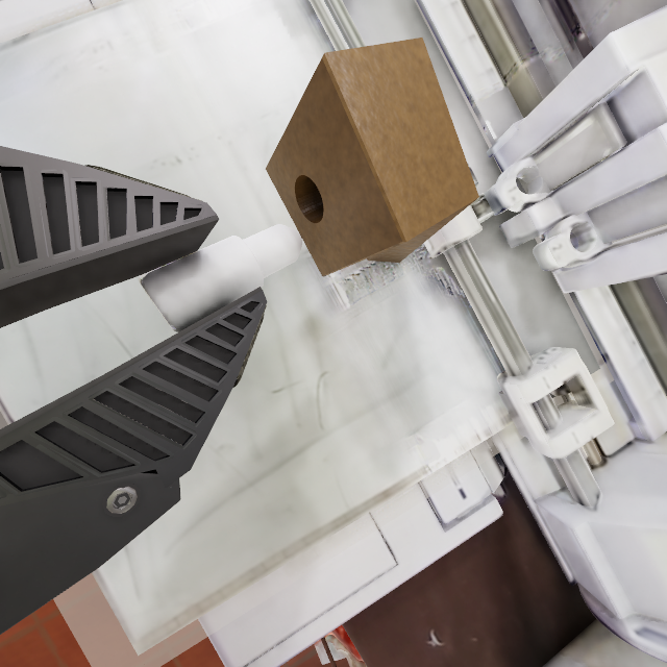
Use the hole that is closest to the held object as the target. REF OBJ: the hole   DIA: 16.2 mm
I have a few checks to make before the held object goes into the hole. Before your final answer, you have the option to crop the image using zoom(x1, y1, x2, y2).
zoom(160, 70, 390, 300)
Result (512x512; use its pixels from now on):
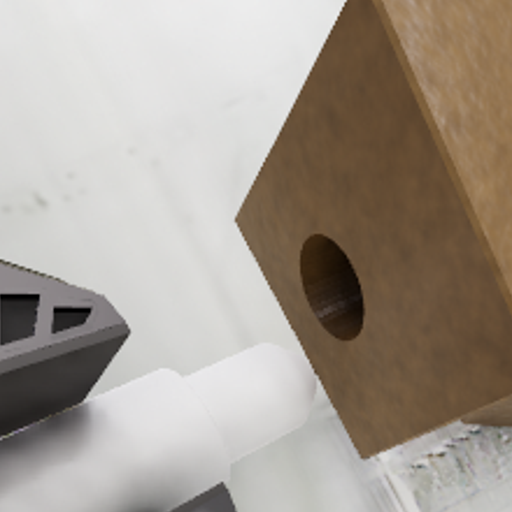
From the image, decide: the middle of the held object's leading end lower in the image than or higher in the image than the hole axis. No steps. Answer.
lower
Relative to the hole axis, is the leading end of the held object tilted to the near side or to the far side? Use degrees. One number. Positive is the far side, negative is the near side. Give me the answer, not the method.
1
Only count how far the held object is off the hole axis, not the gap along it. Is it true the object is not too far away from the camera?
No
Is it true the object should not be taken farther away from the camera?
Yes
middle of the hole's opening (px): [331, 290]
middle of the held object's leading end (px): [306, 373]
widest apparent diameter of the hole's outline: 112 px
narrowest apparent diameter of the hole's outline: 55 px
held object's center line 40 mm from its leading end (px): [77, 484]
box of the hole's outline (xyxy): [299, 234, 364, 341]
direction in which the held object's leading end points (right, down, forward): [0.73, -0.53, 0.43]
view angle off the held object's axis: 61 degrees
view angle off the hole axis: 58 degrees
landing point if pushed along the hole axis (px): [344, 355]
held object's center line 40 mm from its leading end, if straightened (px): [76, 484]
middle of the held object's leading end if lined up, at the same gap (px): [289, 307]
